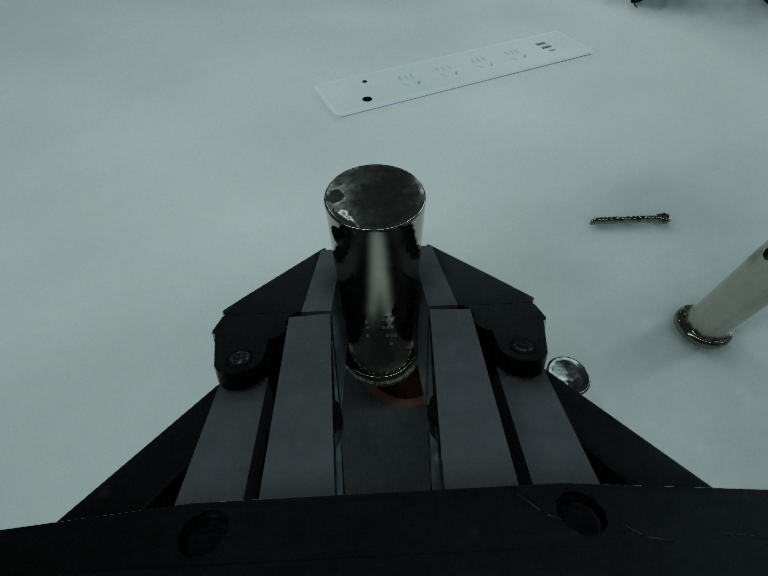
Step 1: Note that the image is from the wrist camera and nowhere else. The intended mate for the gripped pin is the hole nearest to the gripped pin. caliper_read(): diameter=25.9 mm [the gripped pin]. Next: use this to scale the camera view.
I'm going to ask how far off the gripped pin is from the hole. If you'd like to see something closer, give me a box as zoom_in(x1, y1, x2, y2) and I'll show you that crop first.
zoom_in(220, 166, 630, 576)
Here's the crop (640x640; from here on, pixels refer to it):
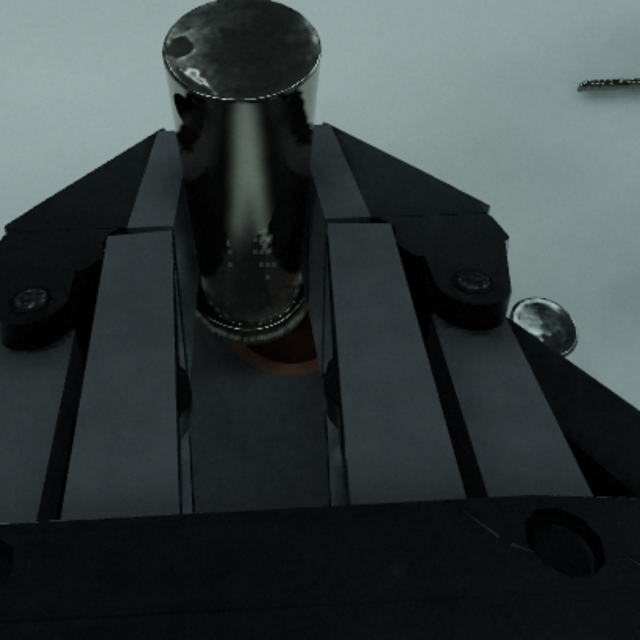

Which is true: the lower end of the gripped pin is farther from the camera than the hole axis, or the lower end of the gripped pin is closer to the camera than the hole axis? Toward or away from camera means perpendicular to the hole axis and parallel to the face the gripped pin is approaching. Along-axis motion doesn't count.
closer
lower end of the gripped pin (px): x=250, y=288
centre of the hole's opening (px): x=289, y=306
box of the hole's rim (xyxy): [230, 256, 347, 363]
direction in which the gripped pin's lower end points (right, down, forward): [0.01, 0.60, 0.80]
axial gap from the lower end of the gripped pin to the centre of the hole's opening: 1.47 cm
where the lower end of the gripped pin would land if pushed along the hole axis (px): x=251, y=318
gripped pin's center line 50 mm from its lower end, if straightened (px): x=246, y=122
